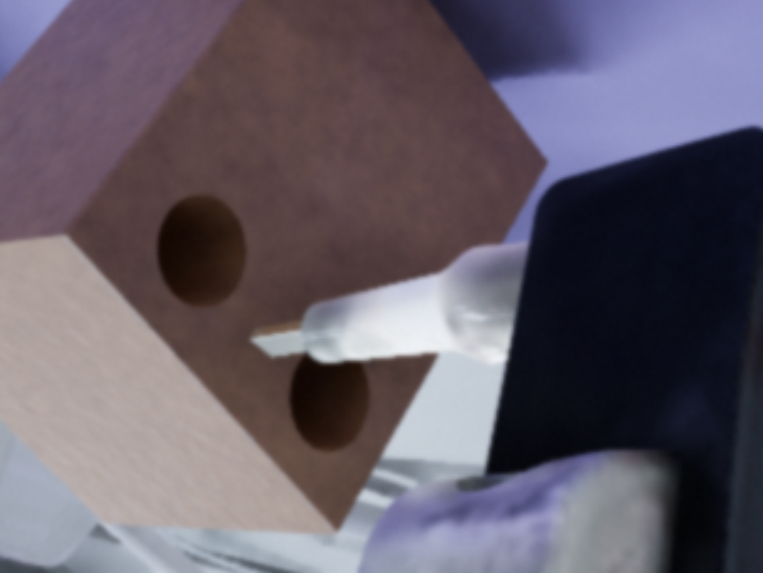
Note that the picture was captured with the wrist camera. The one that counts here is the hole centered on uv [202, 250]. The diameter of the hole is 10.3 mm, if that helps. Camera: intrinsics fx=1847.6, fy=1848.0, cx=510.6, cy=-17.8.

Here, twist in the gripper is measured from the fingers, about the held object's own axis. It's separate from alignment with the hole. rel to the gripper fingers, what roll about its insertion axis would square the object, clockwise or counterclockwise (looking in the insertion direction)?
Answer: counterclockwise
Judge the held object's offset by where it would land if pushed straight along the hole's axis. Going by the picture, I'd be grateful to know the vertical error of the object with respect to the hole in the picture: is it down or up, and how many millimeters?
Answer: Down, 8.7 mm
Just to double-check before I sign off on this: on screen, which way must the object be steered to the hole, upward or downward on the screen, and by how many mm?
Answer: Upward, 8.7 mm
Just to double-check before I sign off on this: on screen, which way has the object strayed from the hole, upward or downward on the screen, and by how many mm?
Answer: Downward, 8.7 mm
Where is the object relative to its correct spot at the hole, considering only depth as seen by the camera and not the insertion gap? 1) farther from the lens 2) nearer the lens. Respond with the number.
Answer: 1
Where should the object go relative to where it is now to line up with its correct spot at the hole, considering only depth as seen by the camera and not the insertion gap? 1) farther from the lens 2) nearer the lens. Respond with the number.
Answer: 2
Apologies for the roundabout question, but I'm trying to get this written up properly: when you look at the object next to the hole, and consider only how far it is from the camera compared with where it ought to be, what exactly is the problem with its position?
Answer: It's too far from the camera
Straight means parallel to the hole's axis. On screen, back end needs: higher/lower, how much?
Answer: Lower, 4°
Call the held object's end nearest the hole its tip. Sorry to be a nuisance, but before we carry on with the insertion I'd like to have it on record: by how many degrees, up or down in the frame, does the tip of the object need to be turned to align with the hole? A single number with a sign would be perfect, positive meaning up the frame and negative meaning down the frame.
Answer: +4°
